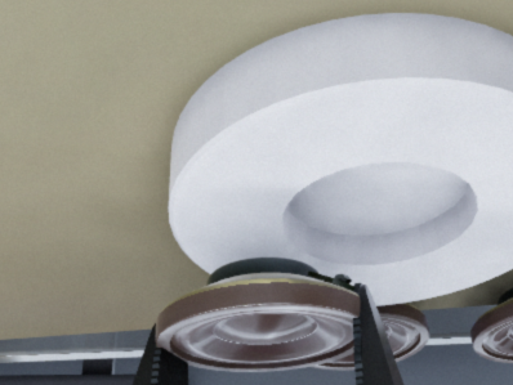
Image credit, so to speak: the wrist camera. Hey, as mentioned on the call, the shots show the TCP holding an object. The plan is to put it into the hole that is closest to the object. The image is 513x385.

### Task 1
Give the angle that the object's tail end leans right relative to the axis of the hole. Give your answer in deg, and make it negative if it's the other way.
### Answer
0
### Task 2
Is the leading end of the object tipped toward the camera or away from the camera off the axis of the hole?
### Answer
Toward
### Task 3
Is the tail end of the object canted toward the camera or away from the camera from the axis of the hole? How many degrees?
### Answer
Away, 5°
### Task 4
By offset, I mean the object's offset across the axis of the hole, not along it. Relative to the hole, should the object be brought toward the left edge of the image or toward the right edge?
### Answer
It should be brought toward the right edge.
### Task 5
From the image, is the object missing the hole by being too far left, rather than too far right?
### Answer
Yes
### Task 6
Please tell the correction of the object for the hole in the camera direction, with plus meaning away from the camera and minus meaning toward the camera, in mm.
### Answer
+1.6 mm
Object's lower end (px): (263, 277)
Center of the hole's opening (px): (379, 218)
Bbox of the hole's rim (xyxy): [282, 162, 477, 265]
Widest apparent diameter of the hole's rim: 197 px
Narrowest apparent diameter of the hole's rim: 100 px
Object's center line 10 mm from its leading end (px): (265, 339)
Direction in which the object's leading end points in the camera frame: [-0.06, -0.85, 0.52]
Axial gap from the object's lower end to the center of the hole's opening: 10.0 mm
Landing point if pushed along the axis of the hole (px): (262, 223)
